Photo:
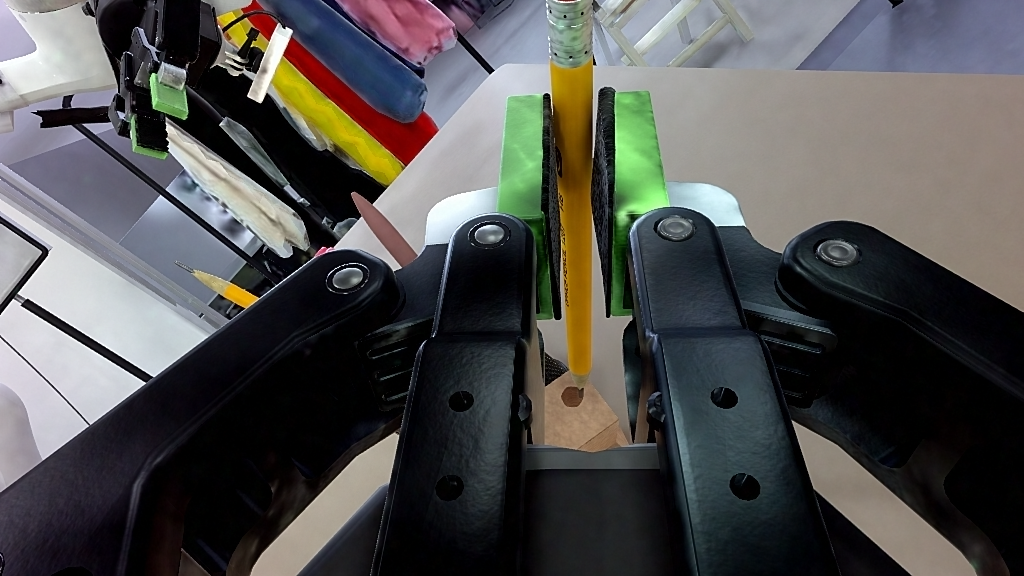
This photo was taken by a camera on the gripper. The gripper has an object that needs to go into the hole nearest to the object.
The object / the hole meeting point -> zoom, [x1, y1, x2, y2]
[530, 350, 630, 450]
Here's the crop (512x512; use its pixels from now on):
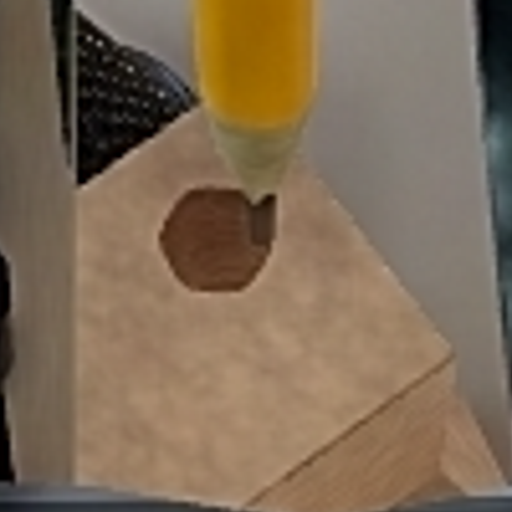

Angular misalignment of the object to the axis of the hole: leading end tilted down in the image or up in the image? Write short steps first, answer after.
Leading end at (261, 241)
30 mm back along its center line: (256, 50)
If it were straight, that would be at (250, 119)
The difference has a component of 70.6 px up in the image
At about 15.42 px/mm, that's 70.6 / 15.42 = 4.6 mm
Its tail end leans asin(4.6 / 30) = 9° that way, so its leading end points down in the image
So: Down

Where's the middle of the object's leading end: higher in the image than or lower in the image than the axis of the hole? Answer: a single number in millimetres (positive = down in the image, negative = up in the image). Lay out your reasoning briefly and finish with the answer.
Leading end at (261, 241), hole at (216, 239)
Gap along the axis ≈ 5.5 mm
Pushed straight in, it lands at (263, 260)
Its miss has a component of 22.7 px down in the image
Scale that way ≈ 13.63 px/mm
Offset = 22.7 / 13.63 = 1.7 mm
So: 1.7

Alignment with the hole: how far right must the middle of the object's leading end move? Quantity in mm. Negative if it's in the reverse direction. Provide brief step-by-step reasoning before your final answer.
Leading end at (261, 241), hole at (216, 239)
Gap along the axis ≈ 5.5 mm
Pushed straight in, it lands at (263, 260)
Its miss has a component of 46.3 px right
Scale that way ≈ 13.91 px/mm
Offset = 46.3 / 13.91 = 3.3 mm
So: -3.3

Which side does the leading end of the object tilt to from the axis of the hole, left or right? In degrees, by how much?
1 degree left

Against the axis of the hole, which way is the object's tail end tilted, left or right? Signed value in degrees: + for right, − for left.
1
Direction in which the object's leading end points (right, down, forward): [0.10, 0.54, 0.83]
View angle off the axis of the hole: 15 degrees
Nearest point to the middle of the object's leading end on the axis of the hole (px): (213, 219)
